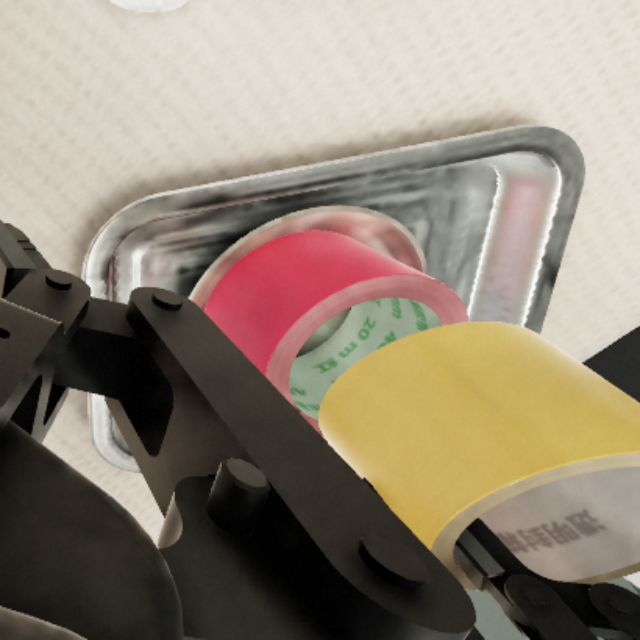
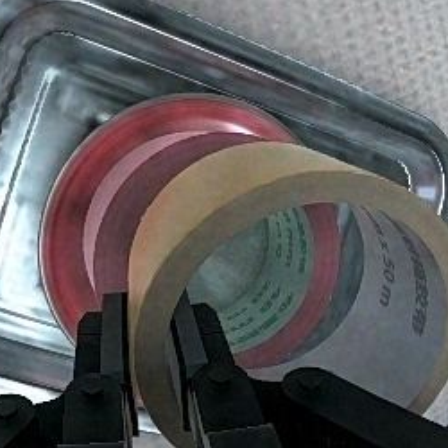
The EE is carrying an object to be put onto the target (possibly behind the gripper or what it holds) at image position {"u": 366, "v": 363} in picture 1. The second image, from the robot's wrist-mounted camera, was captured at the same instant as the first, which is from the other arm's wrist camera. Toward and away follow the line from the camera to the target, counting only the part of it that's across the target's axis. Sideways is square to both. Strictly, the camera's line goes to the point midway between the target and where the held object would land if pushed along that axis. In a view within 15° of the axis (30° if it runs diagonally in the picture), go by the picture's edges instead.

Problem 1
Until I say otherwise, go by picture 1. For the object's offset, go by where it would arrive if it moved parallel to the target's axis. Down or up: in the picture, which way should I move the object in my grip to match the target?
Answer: down
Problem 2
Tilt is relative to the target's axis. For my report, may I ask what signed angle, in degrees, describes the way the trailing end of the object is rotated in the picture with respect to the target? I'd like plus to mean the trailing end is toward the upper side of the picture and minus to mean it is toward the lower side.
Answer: -10°
